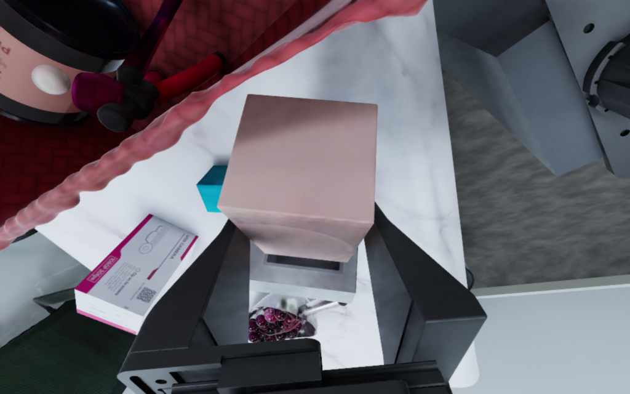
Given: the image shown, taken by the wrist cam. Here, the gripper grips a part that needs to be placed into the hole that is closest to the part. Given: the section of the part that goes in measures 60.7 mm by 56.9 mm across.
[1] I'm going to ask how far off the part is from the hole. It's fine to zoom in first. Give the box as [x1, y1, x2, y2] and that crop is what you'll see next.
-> [150, 80, 420, 350]
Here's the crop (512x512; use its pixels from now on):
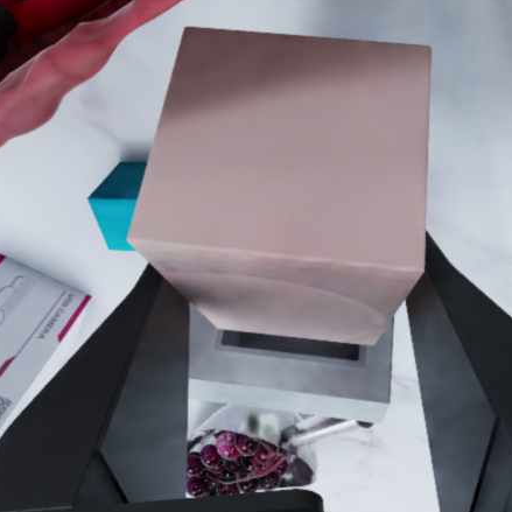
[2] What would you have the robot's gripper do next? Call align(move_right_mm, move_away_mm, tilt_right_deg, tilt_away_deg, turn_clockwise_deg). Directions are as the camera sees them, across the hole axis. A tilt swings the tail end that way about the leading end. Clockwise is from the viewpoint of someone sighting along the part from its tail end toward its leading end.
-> align(-4.0, 5.5, -1, 9, 1)
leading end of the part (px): [303, 266]
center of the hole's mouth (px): [298, 292]
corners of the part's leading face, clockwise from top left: [241, 195], [383, 209], [374, 346], [216, 328]
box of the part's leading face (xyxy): [216, 195, 383, 346]
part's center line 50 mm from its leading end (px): [299, 218]
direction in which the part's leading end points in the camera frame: [0.01, 0.38, 0.93]
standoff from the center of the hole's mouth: 37 mm
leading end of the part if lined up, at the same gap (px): [292, 255]
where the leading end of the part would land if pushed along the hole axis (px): [308, 301]
